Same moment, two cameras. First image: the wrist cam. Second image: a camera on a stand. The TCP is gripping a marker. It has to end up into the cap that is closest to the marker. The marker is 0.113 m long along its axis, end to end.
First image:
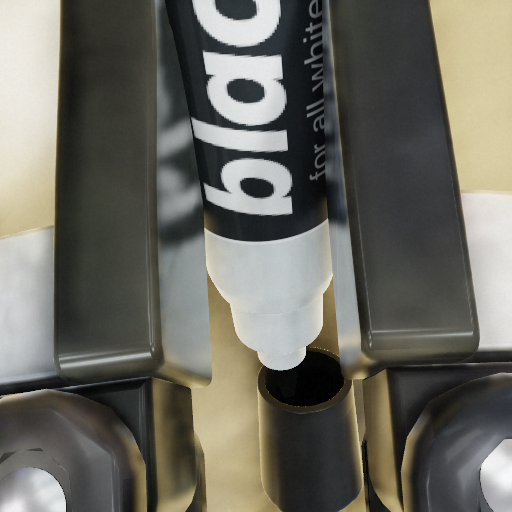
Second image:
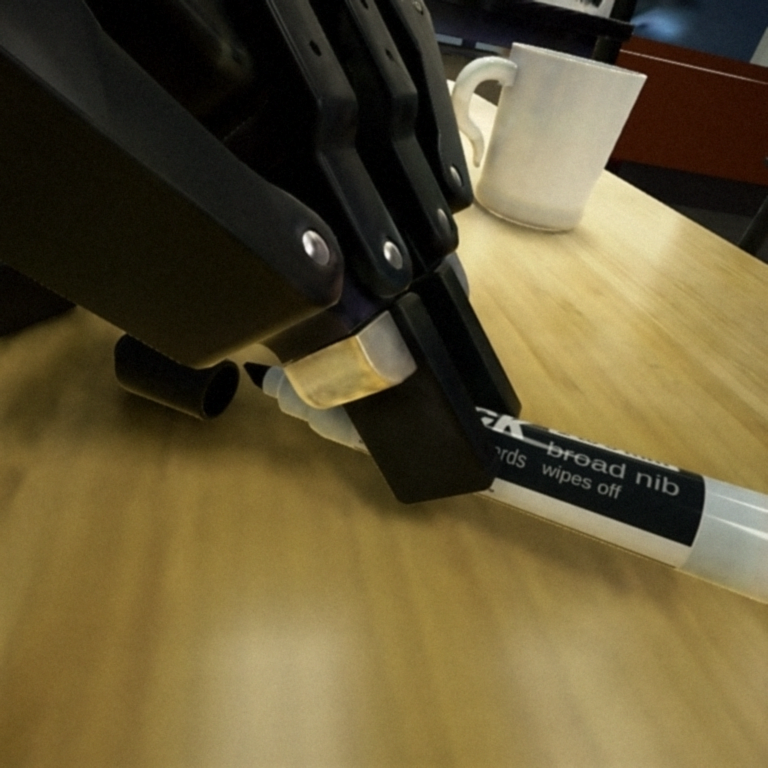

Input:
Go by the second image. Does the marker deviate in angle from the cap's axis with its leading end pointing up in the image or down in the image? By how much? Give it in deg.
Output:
5 degrees down
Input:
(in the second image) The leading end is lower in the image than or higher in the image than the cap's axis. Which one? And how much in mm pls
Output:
7 mm higher
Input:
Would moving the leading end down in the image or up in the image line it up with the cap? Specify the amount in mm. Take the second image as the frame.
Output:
7 mm down
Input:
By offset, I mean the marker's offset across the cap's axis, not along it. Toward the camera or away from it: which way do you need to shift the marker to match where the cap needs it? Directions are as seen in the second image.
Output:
Away
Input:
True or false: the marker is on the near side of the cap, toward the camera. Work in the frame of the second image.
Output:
True
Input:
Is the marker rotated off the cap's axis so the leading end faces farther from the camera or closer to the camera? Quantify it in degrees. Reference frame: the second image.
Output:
4 degrees farther
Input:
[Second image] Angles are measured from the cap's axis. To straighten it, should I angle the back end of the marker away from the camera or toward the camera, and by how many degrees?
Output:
Away from the camera, 4 degrees
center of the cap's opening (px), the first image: x=304, y=376
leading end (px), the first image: x=286, y=389
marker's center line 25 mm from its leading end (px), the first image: x=272, y=253
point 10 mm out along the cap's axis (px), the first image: x=300, y=327
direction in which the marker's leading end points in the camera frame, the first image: [0.10, 0.80, 0.59]
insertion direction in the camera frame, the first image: [0.10, 0.86, 0.50]
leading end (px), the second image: x=245, y=368
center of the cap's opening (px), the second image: x=220, y=391
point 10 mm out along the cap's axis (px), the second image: x=255, y=408
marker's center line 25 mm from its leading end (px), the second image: x=340, y=400
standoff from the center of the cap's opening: 5 mm
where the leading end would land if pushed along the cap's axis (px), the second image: x=229, y=361
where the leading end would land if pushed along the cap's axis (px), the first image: x=288, y=411
